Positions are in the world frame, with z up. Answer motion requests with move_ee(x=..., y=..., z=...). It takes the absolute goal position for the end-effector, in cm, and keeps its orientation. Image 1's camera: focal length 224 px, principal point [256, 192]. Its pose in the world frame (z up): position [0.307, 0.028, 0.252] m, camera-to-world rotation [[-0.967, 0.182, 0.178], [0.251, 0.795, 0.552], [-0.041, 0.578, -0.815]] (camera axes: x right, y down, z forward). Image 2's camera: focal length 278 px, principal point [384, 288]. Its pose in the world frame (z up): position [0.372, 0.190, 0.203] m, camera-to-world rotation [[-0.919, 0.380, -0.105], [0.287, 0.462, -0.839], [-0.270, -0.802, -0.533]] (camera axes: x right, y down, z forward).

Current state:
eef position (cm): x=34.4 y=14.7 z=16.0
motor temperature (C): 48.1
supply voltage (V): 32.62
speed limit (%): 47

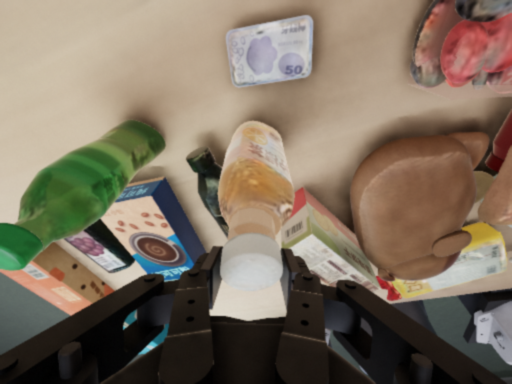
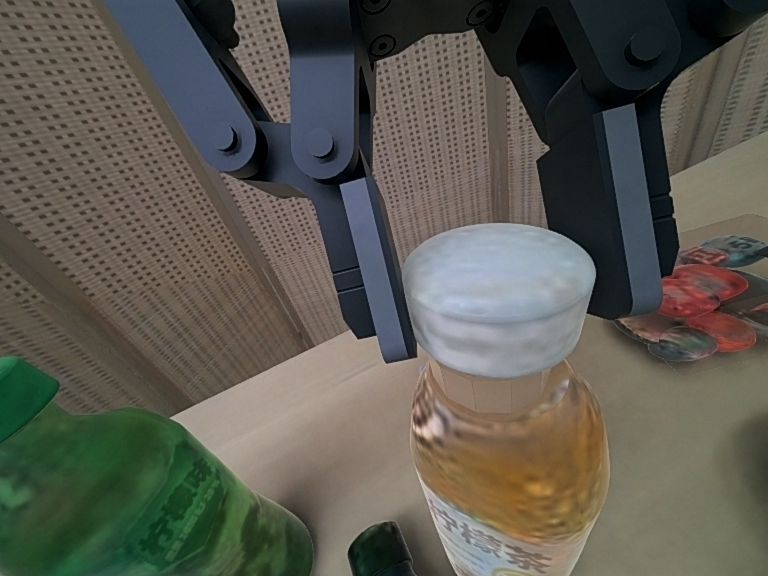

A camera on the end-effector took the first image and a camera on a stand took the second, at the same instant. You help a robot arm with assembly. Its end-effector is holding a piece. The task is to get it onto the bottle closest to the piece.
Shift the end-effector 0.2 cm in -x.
move_ee(x=34.2, y=14.7, z=16.0)

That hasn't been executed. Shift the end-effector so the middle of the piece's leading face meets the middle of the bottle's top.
move_ee(x=34.3, y=14.4, z=15.1)
